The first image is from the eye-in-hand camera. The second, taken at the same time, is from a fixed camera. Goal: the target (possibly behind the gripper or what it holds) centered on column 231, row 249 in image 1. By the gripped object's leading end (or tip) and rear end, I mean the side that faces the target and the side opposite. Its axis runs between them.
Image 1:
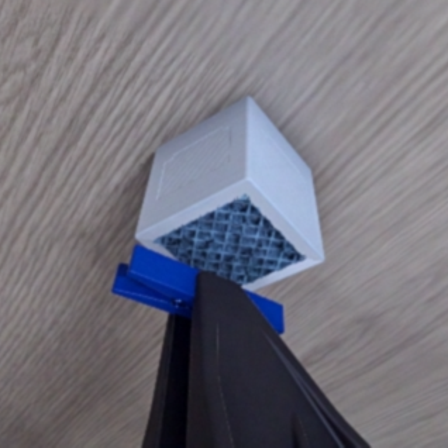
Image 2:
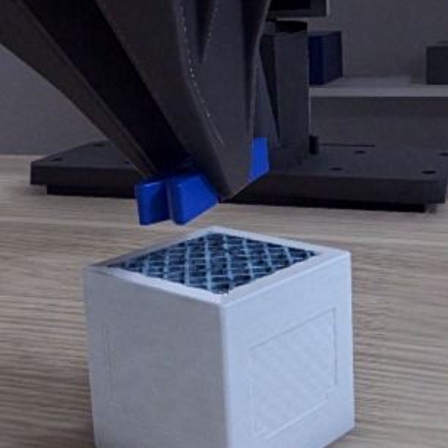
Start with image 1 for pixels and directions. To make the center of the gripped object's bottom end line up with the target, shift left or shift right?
Right

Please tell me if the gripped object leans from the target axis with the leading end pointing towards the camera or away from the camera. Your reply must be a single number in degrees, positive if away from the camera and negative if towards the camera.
-3

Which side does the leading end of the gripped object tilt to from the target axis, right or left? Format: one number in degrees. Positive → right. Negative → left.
0
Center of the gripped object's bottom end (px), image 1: x=205, y=283
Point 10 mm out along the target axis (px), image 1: x=229, y=279
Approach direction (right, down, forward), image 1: [0.01, -0.56, 0.83]
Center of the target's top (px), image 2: x=216, y=259
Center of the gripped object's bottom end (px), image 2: x=210, y=196
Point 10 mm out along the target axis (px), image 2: x=214, y=211
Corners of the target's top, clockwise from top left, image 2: x=76, y=268, x=213, y=225, x=354, y=251, x=221, y=307
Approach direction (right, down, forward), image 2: [0.04, 0.98, 0.18]
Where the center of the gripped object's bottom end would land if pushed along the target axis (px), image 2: x=213, y=251
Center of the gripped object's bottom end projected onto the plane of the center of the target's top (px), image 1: x=208, y=247

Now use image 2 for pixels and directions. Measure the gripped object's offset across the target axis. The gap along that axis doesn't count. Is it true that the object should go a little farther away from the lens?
No

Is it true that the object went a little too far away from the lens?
Yes

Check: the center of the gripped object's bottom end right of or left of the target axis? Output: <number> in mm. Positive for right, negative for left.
-0.7

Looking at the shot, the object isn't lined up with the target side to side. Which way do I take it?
Right

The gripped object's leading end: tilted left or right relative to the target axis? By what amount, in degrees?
Right, 3°

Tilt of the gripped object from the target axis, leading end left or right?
Right
